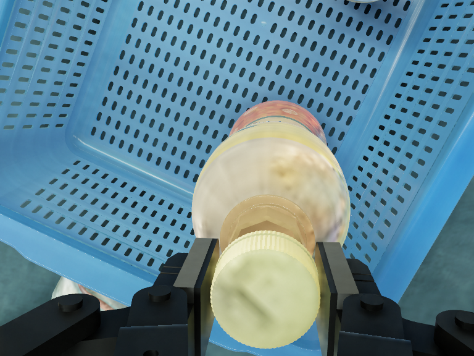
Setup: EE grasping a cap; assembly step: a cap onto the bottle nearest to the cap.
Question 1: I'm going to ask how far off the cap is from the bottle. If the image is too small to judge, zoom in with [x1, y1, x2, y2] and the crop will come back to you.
[210, 176, 390, 356]
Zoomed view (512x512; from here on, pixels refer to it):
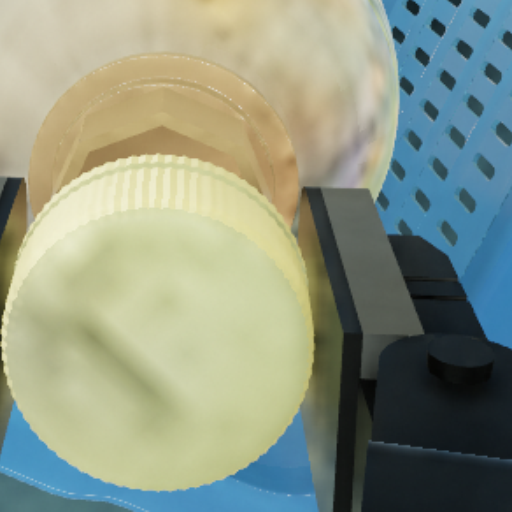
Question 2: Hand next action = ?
Move the cap 4 mm nearer to the camera. Then guide it straight on.
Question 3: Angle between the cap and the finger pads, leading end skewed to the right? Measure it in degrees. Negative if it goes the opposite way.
0
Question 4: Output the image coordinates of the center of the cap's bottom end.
(159, 295)
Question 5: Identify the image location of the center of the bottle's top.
(158, 223)
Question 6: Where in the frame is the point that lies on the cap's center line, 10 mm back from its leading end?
(158, 336)
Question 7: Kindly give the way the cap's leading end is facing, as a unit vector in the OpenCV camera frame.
[0.07, -0.20, 0.98]
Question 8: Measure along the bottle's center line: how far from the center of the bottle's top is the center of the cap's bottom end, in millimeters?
10 mm
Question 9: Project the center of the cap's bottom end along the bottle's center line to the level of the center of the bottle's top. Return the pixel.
(161, 256)
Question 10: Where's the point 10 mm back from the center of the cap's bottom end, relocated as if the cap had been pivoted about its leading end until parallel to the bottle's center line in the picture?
(157, 337)
